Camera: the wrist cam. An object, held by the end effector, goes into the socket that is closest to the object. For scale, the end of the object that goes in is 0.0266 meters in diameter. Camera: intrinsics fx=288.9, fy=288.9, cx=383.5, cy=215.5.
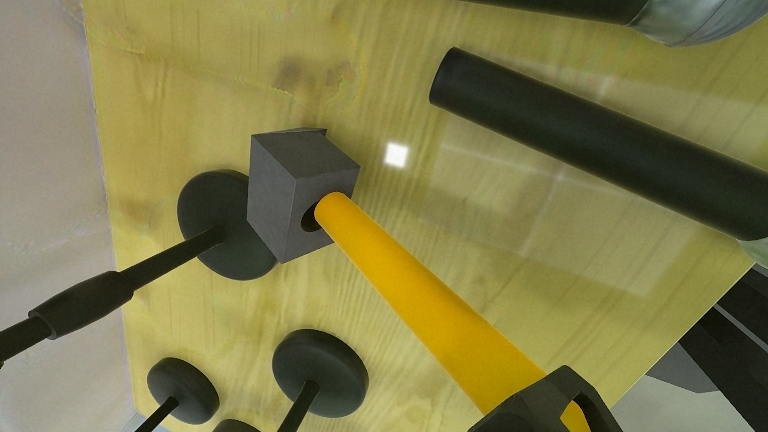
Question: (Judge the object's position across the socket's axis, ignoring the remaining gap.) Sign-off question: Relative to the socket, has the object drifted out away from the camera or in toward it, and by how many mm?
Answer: In toward the camera, 1.8 mm
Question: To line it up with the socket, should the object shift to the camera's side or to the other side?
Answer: the other side
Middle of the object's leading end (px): x=328, y=205
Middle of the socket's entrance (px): x=319, y=215
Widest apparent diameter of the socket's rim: 43 px
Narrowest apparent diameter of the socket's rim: 24 px
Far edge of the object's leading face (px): x=335, y=213
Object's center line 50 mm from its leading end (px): x=379, y=257
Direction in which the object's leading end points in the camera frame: [-0.67, -0.61, 0.43]
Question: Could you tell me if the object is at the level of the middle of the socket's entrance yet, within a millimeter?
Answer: Yes
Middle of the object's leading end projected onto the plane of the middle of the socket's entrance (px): x=328, y=205
